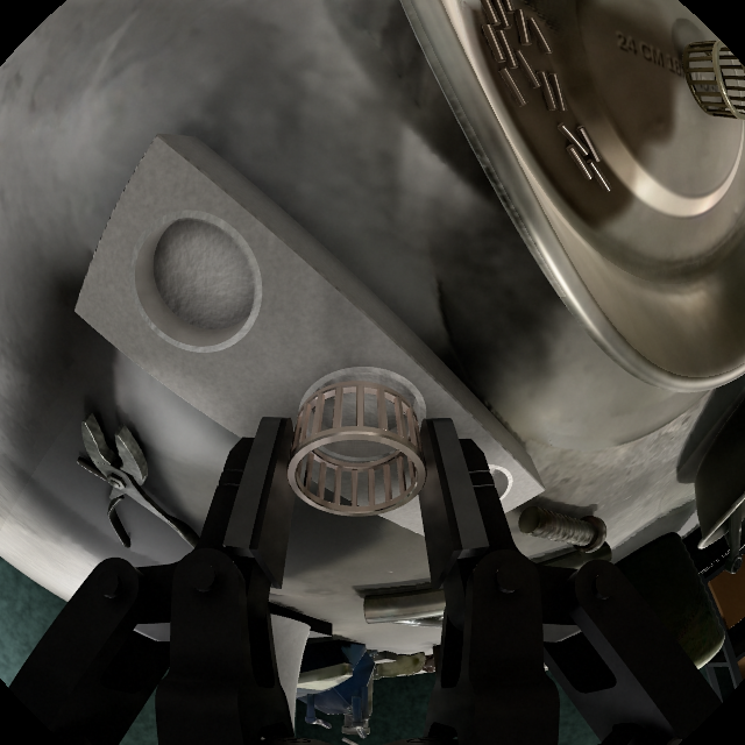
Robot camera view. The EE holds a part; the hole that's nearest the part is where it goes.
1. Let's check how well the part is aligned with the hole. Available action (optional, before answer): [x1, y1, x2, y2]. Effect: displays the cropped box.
[230, 180, 500, 450]
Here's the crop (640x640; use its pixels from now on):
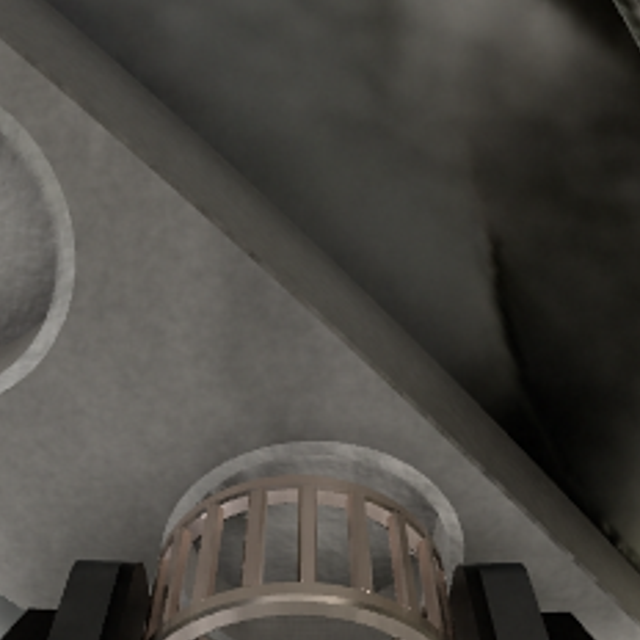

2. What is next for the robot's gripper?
Move the part 2 mm right and 11 mm to the far side. Then slide it straight in.

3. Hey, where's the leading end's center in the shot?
(300, 589)

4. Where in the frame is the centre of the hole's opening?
(313, 567)

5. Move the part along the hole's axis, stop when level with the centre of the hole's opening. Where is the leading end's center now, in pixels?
(299, 509)

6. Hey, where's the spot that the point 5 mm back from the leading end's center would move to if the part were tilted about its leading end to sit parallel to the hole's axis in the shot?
(300, 620)
